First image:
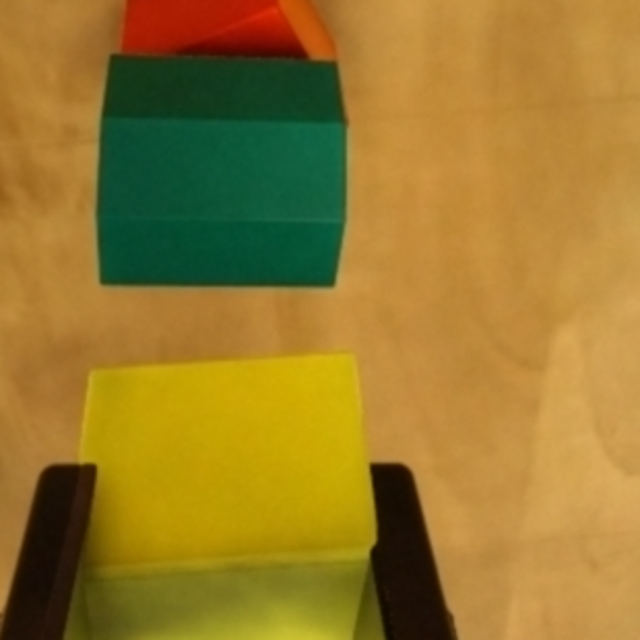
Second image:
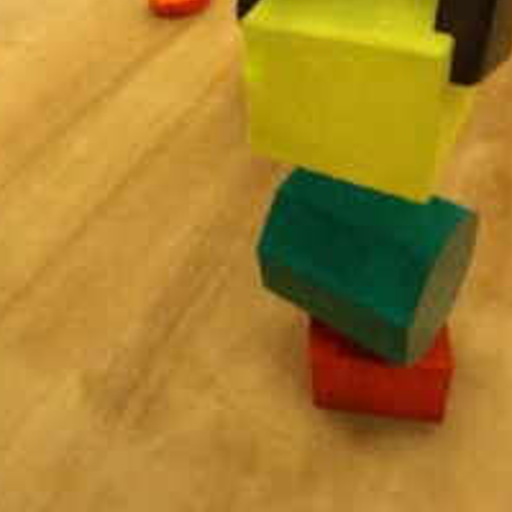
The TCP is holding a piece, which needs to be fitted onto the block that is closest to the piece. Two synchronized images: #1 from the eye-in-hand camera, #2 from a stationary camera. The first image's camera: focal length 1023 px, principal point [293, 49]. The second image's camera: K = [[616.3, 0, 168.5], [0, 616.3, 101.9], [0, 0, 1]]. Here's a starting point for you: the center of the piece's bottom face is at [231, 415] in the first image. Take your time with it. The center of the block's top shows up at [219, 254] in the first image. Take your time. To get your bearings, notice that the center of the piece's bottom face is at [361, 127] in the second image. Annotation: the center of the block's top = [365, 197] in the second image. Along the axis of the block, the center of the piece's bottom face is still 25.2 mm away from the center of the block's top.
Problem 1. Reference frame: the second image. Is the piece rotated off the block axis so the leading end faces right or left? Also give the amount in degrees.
0°
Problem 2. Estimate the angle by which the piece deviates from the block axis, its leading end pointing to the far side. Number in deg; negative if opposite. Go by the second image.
0
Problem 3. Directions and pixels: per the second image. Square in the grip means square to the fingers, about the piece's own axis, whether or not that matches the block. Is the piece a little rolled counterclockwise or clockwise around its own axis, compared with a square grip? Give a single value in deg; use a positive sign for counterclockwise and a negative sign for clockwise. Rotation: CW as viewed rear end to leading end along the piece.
6
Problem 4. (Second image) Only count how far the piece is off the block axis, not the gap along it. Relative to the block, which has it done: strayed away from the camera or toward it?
toward
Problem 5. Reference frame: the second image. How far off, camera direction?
5 mm too close to the camera.
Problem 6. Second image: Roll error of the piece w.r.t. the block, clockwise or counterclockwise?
Counterclockwise
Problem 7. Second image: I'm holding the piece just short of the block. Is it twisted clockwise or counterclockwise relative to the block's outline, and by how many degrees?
Counterclockwise, 8 degrees.
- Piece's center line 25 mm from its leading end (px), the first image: [232, 602]
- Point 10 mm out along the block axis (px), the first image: [219, 306]
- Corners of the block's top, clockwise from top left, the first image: [94, 213], [347, 219], [334, 291], [97, 288]
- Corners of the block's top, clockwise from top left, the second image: [313, 145], [467, 207], [432, 261], [274, 188]
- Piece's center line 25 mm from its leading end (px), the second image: [358, 18]
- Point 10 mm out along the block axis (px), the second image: [365, 165]
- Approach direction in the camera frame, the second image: [0.20, 0.77, 0.60]
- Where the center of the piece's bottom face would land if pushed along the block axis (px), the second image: [363, 212]
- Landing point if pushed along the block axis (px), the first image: [229, 272]
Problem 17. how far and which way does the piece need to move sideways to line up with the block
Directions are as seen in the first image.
2 mm left
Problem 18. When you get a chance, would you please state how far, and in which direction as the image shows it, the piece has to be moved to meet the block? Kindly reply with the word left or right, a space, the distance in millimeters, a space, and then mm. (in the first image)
left 2 mm
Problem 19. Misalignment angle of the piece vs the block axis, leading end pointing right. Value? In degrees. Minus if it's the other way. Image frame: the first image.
0
